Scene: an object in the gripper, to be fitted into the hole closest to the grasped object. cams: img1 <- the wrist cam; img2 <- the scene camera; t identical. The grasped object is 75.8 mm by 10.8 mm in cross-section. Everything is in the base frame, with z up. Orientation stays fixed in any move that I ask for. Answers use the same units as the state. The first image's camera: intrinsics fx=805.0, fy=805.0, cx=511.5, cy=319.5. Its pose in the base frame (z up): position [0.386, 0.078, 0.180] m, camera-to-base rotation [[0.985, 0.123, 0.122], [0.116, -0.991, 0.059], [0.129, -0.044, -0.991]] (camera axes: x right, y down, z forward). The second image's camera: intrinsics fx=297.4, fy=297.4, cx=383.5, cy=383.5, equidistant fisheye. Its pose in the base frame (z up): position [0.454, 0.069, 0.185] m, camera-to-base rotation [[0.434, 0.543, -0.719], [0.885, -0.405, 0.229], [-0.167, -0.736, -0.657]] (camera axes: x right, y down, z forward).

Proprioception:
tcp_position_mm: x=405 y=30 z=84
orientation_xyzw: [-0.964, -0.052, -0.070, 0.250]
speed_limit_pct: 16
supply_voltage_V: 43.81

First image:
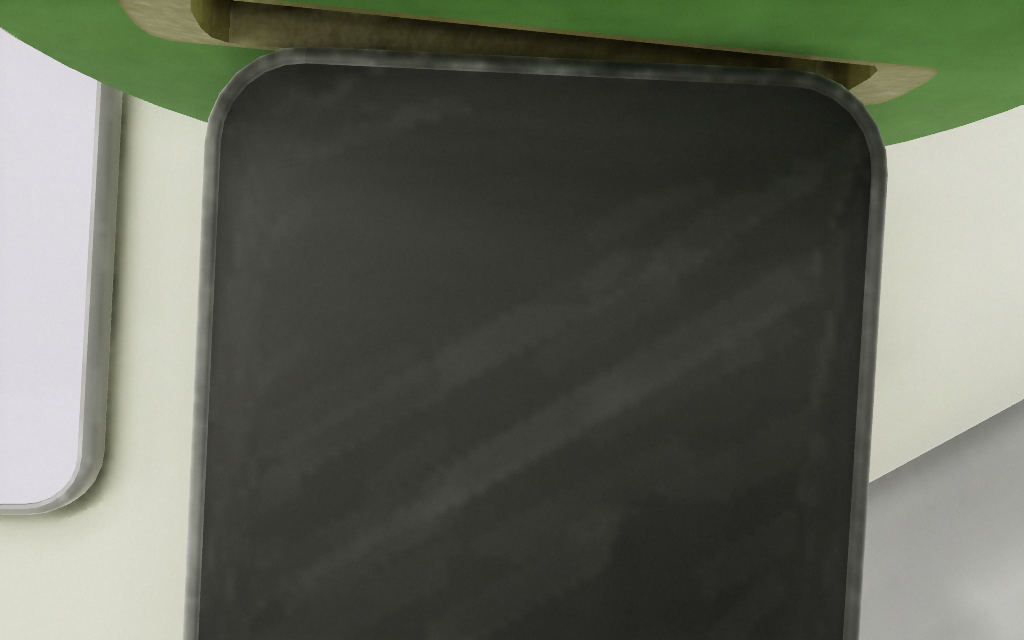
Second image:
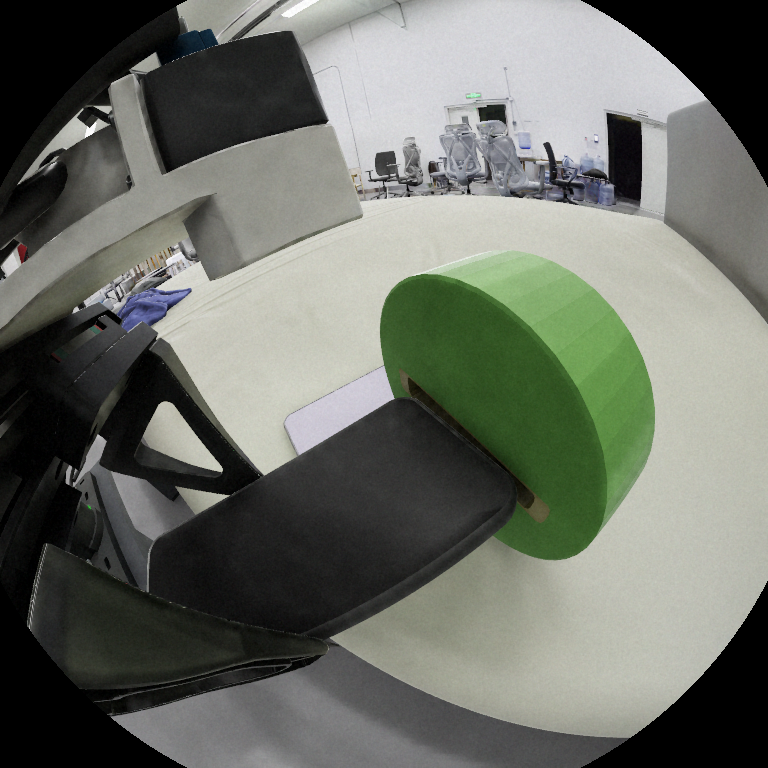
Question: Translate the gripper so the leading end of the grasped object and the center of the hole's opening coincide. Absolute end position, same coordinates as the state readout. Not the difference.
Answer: x=405 y=31 z=84
